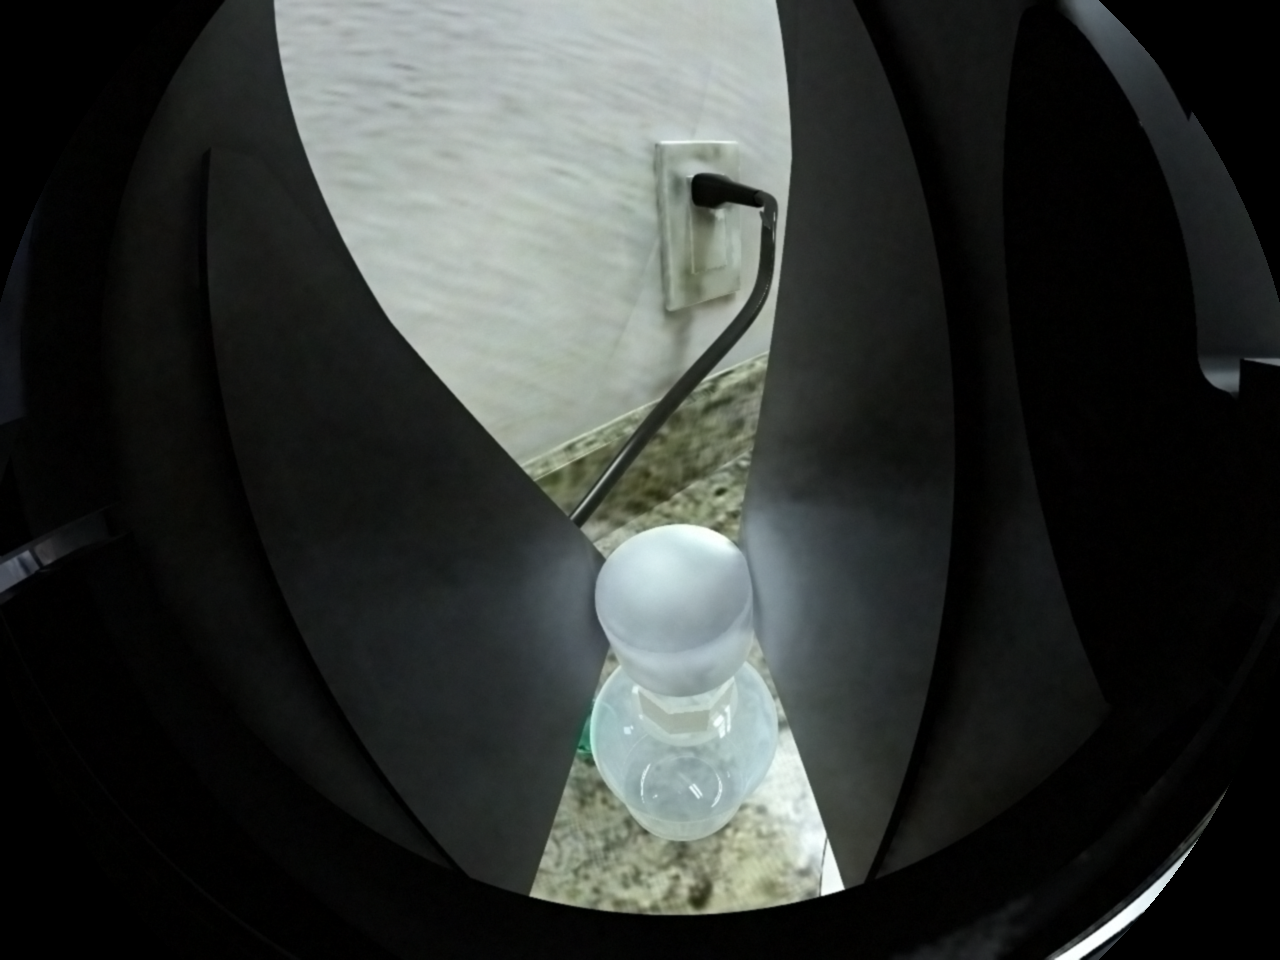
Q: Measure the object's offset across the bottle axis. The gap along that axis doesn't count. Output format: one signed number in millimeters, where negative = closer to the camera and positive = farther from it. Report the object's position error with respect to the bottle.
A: 1.5
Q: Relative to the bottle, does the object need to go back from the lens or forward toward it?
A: Forward toward the lens, 1.5 mm.
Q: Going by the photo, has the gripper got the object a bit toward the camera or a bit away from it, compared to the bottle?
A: A bit away from the camera, 1.5 mm.
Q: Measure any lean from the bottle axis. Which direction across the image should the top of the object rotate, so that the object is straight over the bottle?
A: Right
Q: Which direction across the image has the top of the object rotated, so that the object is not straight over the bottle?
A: Left
